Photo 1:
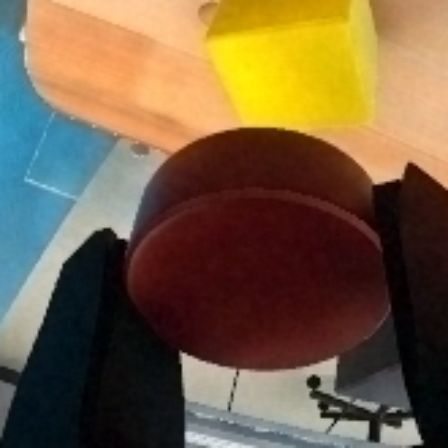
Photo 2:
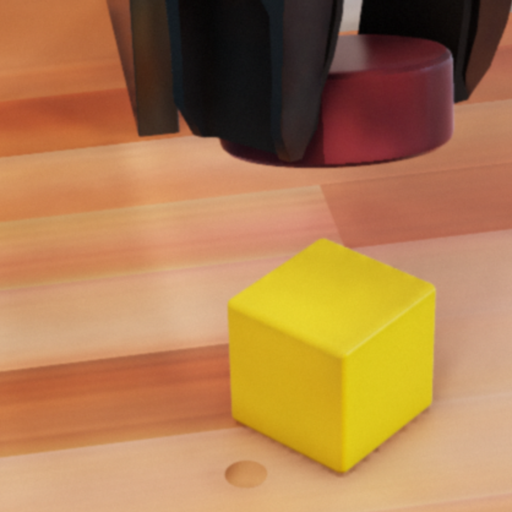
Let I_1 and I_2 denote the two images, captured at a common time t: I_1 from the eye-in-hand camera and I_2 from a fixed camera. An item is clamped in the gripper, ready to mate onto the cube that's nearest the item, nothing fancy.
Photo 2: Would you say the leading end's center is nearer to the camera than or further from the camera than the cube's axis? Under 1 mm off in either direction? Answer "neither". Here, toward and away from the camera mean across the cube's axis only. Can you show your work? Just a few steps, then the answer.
Photo 2: leading end at (336, 144), cube at (331, 291)
Photo 1: leading end at (262, 226), cube at (290, 84)
Let g be the gap along the axis, d the offset away from photo 2's camera, and s the offset to the right in photo 2
s ≈ 1.1 mm
In photo 2 it looks 26.7 mm out along the axis: 0.83 g + 0.56 d = 26.7
In photo 1 it looks 24.6 mm out along the axis: 0.69 g - 0.65 d + 0.32 s = 24.6
Solving: g = 33.4 mm, d = -1.8 mm
So: Nearer
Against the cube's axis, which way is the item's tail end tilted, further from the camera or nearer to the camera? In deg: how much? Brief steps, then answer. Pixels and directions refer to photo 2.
If it were straight, the item would be seen about 60° from end-on
It's seen about 78° from end-on
Its tail end leans 78 - 60 = 18° further from the camera, so its leading end points nearer to the camera
So: Further, 18°
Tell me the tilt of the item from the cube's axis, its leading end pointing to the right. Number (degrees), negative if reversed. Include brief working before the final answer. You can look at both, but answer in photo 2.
Leading end at (336, 144)
10 mm back along its center line: (334, 89)
If it were straight, that would be at (336, 95)
The difference has a component of 1.8 px to the left
At about 5.62 px/mm, that's 1.8 / 5.62 = 0.3 mm
Its tail end leans asin(0.3 / 10) = 2° that way, so its leading end points to the right
So: 2
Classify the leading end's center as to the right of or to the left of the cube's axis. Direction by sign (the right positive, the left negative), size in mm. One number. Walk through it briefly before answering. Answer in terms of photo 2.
Leading end at (336, 144), cube at (331, 291)
Gap along the axis ≈ 33.5 mm
Pushed straight on, it lands at (336, 297)
Its miss has a component of 5.6 px to the right
Scale that way ≈ 5.23 px/mm
Offset = 5.6 / 5.23 = 1.1 mm
So: 1.1
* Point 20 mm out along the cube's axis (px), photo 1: (275, 158)
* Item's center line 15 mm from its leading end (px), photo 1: (259, 293)
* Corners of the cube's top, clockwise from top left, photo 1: (200, 40), (347, 19), (373, 126), (247, 136)
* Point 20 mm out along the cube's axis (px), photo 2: (330, 202)
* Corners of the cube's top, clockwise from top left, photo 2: (224, 299), (321, 234), (438, 284), (341, 354)
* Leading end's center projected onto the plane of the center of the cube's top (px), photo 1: (290, 91)
